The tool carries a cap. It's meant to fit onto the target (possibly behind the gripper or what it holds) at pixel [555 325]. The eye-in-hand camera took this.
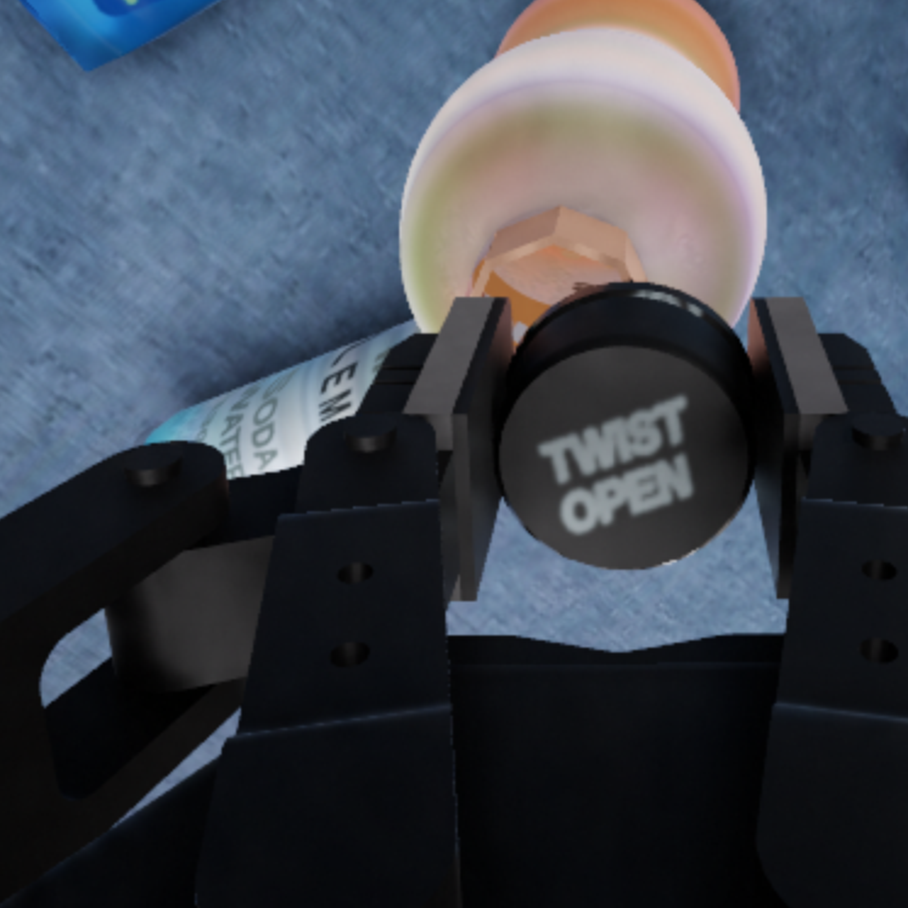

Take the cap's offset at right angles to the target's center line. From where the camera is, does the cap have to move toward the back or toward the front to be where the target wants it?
front
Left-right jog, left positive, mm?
11.3 mm
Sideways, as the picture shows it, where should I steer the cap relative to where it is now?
Further left
